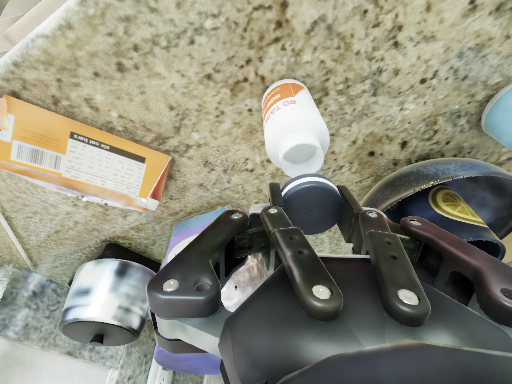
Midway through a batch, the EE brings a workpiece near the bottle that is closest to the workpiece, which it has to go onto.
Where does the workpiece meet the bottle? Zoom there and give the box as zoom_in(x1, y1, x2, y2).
zoom_in(230, 100, 380, 250)
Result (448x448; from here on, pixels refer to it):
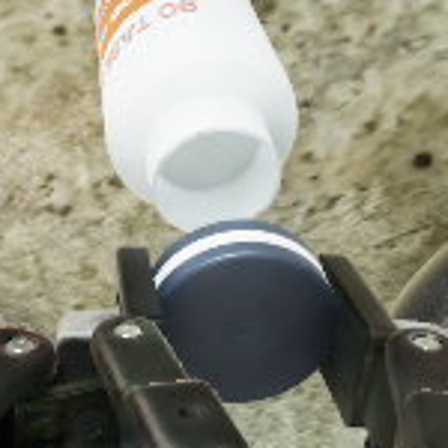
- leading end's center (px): [232, 296]
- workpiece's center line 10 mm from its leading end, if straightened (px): [241, 328]

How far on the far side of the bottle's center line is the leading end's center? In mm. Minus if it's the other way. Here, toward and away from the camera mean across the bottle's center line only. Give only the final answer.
10.2

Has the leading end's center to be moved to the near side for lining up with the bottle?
yes
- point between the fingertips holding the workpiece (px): [227, 288]
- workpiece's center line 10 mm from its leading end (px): [239, 322]

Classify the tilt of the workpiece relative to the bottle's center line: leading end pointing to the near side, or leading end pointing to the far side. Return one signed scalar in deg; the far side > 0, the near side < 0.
9.7

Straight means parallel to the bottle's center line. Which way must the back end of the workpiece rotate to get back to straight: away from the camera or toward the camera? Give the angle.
Away from the camera, 9.7°
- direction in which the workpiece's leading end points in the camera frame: [0.03, -0.54, 0.84]
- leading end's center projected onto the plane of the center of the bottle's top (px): [212, 218]
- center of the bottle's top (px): [215, 183]
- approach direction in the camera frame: [-0.03, -0.67, 0.74]
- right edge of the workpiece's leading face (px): [322, 273]
